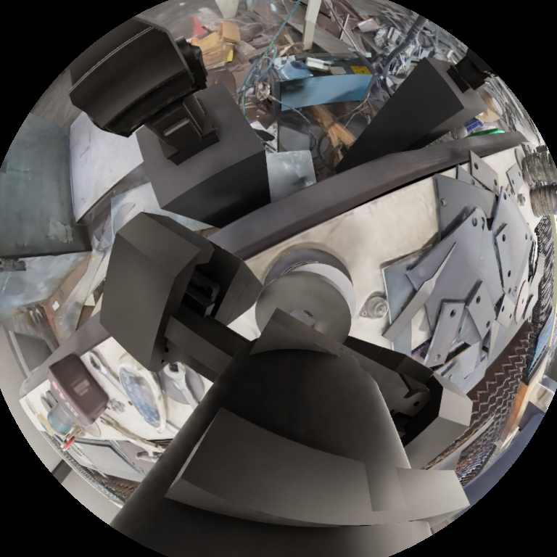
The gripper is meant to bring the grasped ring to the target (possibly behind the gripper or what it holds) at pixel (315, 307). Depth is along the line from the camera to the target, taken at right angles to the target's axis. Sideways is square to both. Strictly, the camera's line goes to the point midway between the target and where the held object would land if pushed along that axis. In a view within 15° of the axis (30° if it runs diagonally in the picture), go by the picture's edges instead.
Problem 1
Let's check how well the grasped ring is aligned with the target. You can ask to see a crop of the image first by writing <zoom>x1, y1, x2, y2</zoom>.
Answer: <zoom>210, 230, 430, 450</zoom>
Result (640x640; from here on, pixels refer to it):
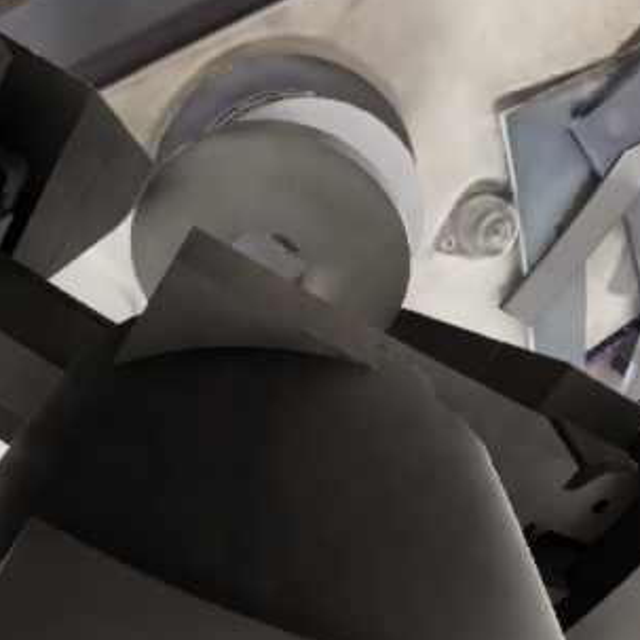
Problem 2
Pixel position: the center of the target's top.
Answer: (307, 224)
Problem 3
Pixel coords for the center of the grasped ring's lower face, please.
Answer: (270, 251)
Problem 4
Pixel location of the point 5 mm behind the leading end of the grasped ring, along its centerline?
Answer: (267, 260)
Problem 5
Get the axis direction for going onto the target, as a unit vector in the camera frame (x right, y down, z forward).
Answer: [-0.01, -0.14, 0.99]
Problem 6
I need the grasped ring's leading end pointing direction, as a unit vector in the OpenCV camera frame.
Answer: [0.27, -0.33, 0.90]
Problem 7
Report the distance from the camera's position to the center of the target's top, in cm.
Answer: 17.8 cm
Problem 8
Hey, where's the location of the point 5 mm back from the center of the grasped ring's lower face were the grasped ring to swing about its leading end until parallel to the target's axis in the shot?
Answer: (273, 257)
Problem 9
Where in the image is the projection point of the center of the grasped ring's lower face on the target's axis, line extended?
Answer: (318, 240)
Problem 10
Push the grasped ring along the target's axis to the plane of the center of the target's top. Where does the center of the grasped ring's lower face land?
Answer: (263, 234)
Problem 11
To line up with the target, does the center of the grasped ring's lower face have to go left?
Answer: No
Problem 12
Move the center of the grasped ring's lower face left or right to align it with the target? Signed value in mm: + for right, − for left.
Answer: +13
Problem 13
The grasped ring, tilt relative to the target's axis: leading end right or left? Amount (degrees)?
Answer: Right, 20°
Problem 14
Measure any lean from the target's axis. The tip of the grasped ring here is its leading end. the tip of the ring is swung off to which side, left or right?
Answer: right
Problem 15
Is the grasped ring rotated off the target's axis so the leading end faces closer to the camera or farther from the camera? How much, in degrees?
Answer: Closer, 2°
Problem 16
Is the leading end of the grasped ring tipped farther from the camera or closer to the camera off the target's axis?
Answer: Closer
